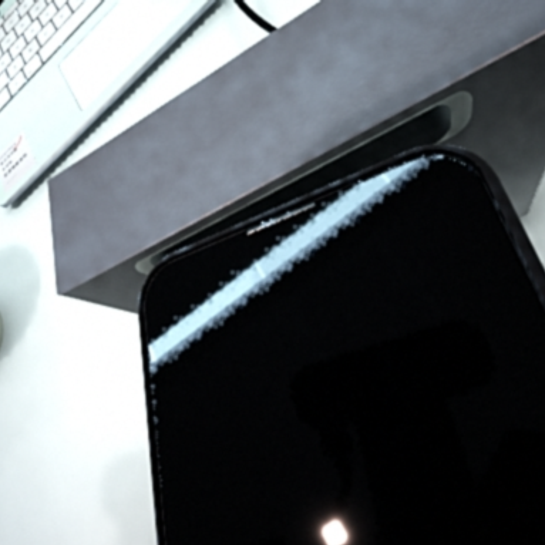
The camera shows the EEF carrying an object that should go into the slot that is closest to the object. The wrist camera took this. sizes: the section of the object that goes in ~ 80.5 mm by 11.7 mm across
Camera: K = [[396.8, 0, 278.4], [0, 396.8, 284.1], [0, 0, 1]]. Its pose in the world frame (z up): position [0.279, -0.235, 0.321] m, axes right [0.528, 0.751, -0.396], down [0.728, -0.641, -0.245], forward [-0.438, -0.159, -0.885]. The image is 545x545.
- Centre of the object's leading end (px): (284, 212)
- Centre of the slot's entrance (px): (288, 201)
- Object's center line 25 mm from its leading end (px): (310, 316)
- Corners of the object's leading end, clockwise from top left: (151, 256), (433, 132), (436, 161), (177, 269)
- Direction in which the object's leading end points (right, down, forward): [-0.21, -0.91, 0.37]
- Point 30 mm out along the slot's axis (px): (327, 310)
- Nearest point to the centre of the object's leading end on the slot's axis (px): (297, 227)
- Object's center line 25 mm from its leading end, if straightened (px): (320, 314)
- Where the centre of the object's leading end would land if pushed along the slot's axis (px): (274, 184)

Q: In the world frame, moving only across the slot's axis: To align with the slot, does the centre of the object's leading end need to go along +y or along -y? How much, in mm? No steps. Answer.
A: 0.3 mm -y

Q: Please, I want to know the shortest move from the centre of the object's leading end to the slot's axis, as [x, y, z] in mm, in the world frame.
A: [-0.1, -0.3, -9.0]

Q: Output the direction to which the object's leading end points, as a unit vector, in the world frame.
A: [-0.93, 0.37, -0.02]

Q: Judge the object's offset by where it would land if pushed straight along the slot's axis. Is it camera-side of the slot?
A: Yes.

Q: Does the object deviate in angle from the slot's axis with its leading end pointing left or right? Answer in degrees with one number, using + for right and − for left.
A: +4

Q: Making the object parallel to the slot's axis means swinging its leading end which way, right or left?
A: Left

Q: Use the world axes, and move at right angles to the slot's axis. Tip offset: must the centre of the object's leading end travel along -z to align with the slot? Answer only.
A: Yes

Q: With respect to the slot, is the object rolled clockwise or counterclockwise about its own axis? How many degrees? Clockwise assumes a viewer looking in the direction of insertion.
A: 0°

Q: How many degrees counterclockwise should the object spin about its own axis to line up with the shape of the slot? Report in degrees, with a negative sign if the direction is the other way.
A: 0

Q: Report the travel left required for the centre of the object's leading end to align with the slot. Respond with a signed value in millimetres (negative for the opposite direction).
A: -1.7
